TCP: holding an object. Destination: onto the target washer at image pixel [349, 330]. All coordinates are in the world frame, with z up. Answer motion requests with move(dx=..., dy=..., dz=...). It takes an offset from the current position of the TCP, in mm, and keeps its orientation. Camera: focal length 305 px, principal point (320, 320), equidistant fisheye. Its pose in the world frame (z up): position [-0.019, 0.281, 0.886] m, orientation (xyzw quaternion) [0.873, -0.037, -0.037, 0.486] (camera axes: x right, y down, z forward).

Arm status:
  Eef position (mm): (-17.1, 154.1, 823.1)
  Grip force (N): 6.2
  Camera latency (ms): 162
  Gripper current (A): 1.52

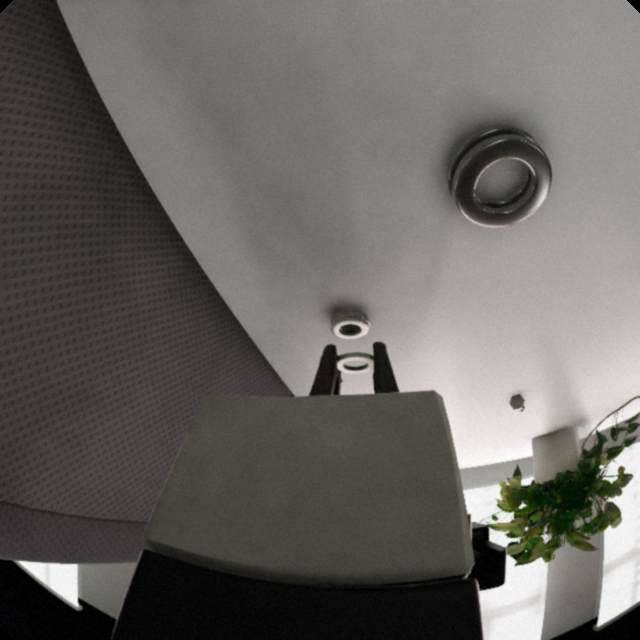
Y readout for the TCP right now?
154.1 mm
